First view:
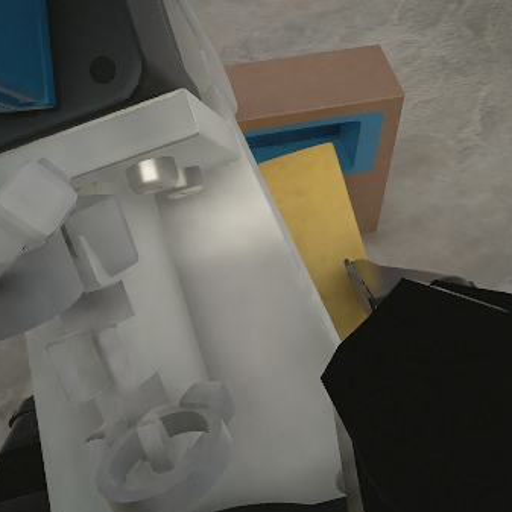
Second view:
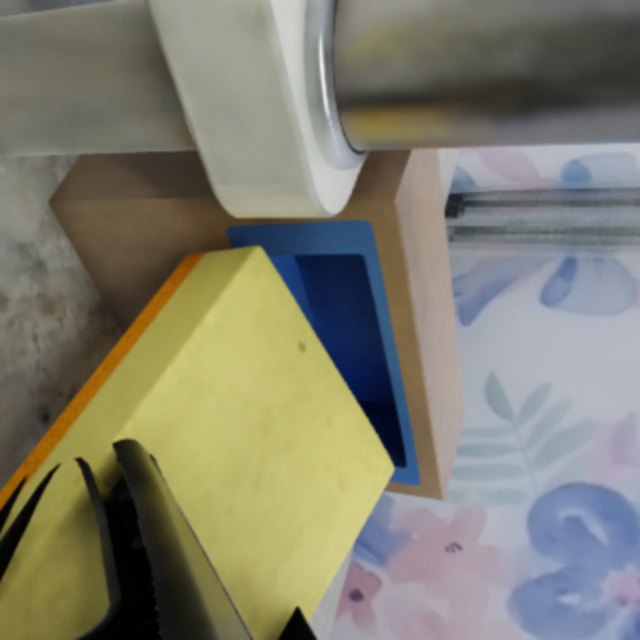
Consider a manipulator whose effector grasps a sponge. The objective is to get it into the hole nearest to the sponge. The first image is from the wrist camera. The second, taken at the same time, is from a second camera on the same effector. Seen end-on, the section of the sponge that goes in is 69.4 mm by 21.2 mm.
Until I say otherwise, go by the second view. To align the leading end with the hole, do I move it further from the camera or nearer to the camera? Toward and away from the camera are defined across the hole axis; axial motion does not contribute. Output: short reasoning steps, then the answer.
The second view: leading end at [301, 364], hole at [337, 373]
The first view: leading end at [240, 184], hole at [259, 161]
Let g be the gap along the axis, d the offset away from the second view's camera, and s the offset to the right in the second view
s ≈ -8.0 mm
In the second view it looks 0.6 mm out along the axis: 0.81 g + 0.58 d + 0.02 s = 0.6
In the first view it looks -8.6 mm across the axis (right is positive): 0.85 d + 0.53 s = -8.6
Solving: g = 4.6 mm, d = -5.1 mm
Answer: Further

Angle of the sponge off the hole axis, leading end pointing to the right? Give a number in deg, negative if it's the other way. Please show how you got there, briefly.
Leading end at [301, 364]
30 mm back along its center line: [229, 474]
If it were straight, that would be at [257, 480]
The difference has a component of 29.0 px to the left
At about 5.01 px/mm, that's 29.0 / 5.01 = 5.8 mm
Its rear end leans asin(5.8 / 30) = 11° that way, so its leading end points to the right
Answer: 11

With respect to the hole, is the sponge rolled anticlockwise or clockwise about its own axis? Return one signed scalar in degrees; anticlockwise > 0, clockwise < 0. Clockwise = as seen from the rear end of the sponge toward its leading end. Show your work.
Across its leading end, its midline runs from [223, 244] to [363, 458]
Matched to the hole, that would run from [258, 247] to [332, 449]
So it's rolled about 14° anticlockwise
Answer: 14

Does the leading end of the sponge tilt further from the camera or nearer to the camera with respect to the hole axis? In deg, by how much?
Nearer, 7 degrees

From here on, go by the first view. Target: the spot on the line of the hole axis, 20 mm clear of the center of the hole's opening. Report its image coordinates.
[270, 203]

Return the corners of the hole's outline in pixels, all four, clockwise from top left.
[150, 152], [361, 119], [354, 168], [163, 200]

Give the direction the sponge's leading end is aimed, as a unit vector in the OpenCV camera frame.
[-0.24, -0.91, 0.34]

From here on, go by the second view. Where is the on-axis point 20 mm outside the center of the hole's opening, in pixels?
[311, 446]

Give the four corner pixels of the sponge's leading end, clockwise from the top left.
[187, 246], [263, 243], [400, 466], [329, 451]

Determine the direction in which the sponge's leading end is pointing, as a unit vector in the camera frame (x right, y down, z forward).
[0.54, -0.76, 0.36]

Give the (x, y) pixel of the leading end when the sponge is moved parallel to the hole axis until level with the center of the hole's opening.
[307, 348]

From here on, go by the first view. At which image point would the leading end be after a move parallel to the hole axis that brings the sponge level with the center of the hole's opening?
[238, 175]
